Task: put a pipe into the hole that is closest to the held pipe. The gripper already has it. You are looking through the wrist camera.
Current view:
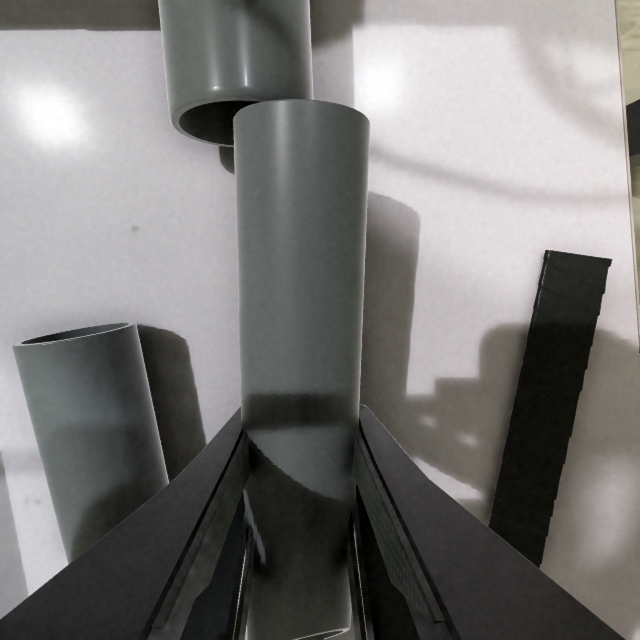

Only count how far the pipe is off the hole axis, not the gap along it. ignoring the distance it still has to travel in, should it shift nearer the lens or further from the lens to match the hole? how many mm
further from the lens, 15.2 mm

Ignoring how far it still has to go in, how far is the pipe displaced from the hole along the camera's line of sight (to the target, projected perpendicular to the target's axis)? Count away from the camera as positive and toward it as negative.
-15.2 mm

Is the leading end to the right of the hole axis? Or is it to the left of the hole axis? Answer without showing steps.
right

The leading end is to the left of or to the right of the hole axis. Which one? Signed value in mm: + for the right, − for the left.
+12.2

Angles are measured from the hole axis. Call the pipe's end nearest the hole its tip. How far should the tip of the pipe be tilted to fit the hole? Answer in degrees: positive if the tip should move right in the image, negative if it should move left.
-3°

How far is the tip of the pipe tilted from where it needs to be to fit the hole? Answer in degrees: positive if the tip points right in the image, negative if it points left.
+3°

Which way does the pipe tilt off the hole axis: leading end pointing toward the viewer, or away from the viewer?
toward
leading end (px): (302, 123)
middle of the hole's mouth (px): (244, 125)
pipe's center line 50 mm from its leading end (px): (300, 367)
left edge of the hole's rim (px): (181, 126)
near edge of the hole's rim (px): (237, 99)
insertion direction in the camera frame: [-0.04, -0.99, -0.15]
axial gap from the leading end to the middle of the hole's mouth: 4.7 mm
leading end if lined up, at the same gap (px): (245, 147)
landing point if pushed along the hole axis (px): (301, 97)
